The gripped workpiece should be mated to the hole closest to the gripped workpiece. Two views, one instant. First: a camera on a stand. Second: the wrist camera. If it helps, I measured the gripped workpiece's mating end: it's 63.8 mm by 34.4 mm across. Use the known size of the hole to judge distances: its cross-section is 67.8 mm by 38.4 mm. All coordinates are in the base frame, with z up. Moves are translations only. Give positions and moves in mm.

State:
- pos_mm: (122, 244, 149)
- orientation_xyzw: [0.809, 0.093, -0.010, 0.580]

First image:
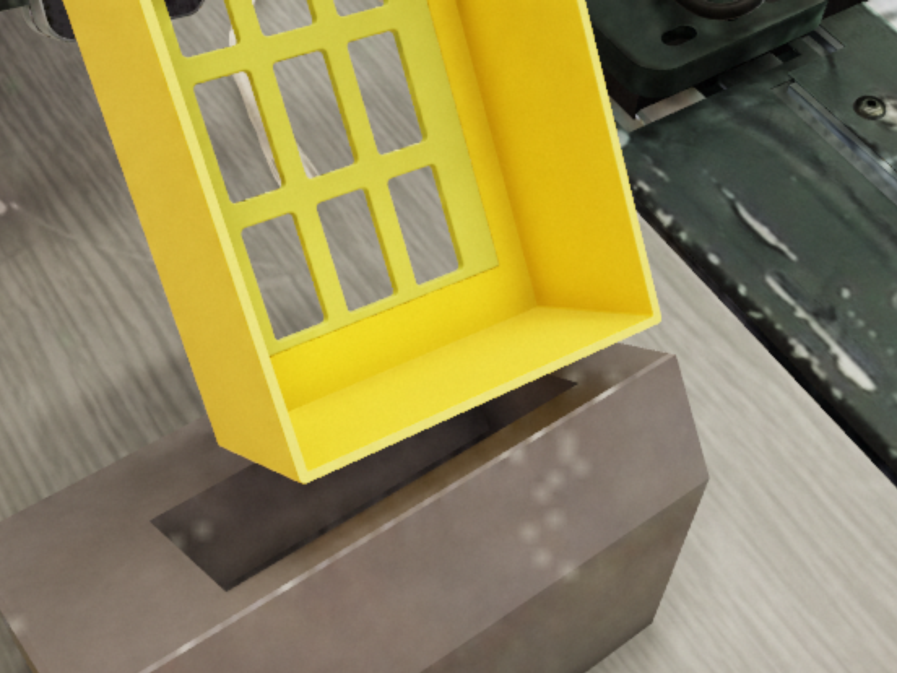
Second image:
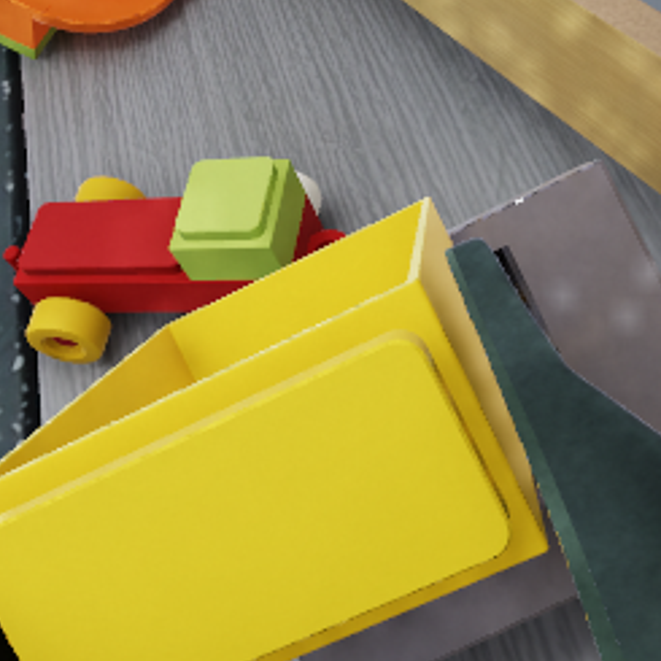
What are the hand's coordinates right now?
(122, 244, 149)
